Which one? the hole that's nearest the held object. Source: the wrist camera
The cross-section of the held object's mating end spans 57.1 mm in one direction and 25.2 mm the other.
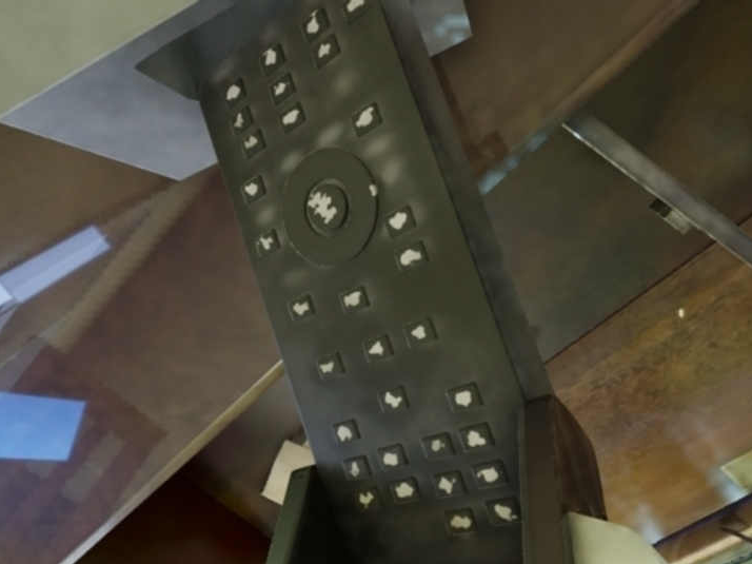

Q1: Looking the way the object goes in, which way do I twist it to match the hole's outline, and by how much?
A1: Clockwise, 15°
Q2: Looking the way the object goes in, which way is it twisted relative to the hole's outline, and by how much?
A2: Counterclockwise, 15°
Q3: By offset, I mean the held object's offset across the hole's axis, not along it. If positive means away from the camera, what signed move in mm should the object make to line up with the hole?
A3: -2 mm
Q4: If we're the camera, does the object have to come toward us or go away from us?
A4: toward us
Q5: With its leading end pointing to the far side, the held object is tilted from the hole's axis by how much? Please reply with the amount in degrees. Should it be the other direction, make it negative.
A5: 1
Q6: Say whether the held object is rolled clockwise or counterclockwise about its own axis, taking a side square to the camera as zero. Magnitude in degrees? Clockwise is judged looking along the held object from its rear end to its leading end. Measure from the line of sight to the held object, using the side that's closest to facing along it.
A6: Counterclockwise, 30°
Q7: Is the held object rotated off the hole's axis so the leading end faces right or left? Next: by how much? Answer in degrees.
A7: 0°
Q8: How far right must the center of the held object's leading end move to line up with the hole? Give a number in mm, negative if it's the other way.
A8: -8
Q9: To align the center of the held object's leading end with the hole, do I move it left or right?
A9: Left
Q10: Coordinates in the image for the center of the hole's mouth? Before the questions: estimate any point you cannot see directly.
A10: (262, 34)
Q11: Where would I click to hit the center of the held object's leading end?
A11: (296, 38)
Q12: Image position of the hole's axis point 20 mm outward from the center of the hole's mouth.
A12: (287, 106)
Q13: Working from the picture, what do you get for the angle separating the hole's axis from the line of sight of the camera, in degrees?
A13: 57°
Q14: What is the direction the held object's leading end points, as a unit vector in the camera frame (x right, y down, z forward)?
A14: [-0.33, -0.94, 0.10]
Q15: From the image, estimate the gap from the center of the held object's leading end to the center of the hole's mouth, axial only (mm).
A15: 2 mm
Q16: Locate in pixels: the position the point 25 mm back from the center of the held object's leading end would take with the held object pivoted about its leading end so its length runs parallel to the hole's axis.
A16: (327, 127)
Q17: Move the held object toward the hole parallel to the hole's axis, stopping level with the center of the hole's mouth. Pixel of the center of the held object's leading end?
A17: (293, 30)
